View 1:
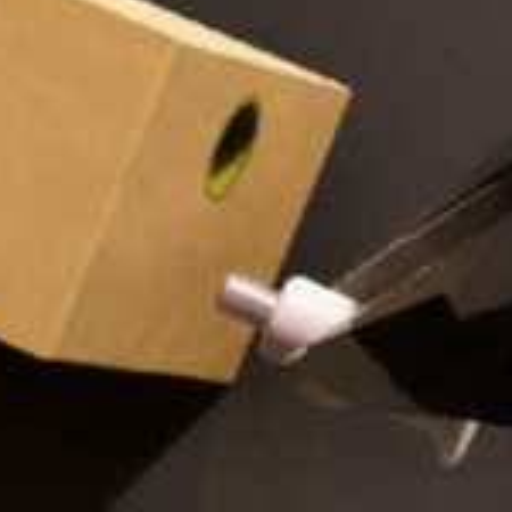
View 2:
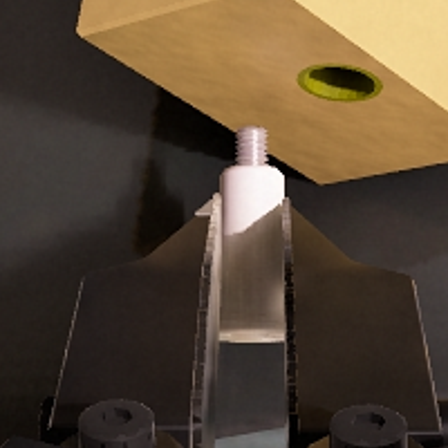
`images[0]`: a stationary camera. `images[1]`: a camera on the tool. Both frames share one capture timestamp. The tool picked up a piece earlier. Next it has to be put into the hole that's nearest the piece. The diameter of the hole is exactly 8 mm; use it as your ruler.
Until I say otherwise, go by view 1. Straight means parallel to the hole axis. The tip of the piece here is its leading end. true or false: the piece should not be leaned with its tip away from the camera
false
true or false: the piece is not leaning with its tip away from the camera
true
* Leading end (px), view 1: x=219, y=289
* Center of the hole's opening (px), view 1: x=233, y=147
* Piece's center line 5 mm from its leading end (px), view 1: x=274, y=313
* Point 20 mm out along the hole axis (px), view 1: x=446, y=240
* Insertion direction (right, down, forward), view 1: [-0.86, -0.36, 0.35]
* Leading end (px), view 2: x=251, y=127
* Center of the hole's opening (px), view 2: x=339, y=83
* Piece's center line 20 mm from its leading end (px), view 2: x=251, y=305
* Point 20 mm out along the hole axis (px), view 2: x=321, y=253
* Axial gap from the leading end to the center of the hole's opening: 4.0 mm
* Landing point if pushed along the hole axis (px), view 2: x=255, y=96
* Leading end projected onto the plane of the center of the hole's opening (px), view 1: x=177, y=270
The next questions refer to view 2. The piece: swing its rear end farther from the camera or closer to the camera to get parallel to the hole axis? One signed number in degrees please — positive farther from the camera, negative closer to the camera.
-11
